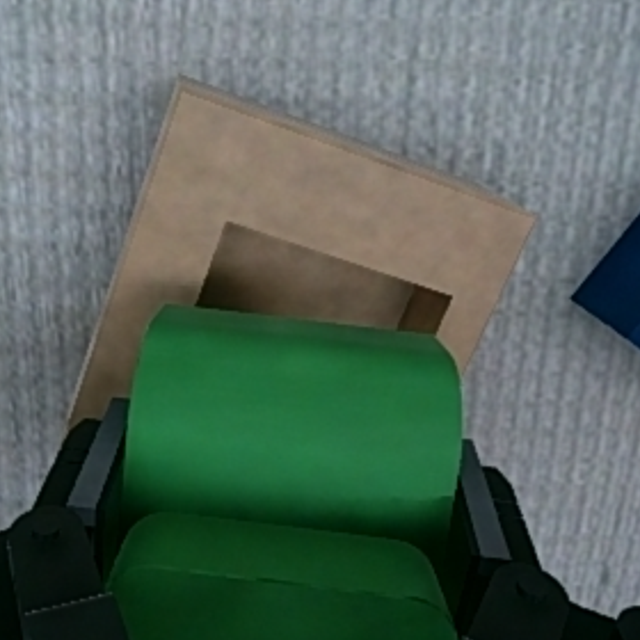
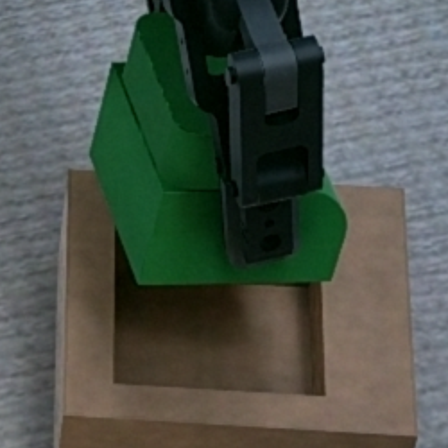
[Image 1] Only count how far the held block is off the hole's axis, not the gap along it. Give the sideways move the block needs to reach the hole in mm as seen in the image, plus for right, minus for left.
+9.7 mm

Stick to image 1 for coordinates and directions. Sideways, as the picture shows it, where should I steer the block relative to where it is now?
Further right

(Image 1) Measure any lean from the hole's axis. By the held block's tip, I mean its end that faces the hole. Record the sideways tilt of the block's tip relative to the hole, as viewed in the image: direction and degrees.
Right, 4.3°

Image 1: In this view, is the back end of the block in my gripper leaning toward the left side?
Yes

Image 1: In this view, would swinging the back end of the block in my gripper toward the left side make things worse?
Yes

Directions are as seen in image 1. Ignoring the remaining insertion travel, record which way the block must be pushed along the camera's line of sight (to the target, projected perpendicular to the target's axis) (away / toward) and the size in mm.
Toward, 1.5 mm

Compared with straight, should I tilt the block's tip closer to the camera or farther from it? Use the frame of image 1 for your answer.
Closer to the camera.

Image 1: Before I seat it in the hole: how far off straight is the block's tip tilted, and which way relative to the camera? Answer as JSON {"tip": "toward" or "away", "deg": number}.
{"tip": "away", "deg": 11.3}

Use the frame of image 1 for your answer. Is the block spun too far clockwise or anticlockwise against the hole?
anticlockwise

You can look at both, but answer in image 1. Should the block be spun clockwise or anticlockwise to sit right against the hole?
clockwise
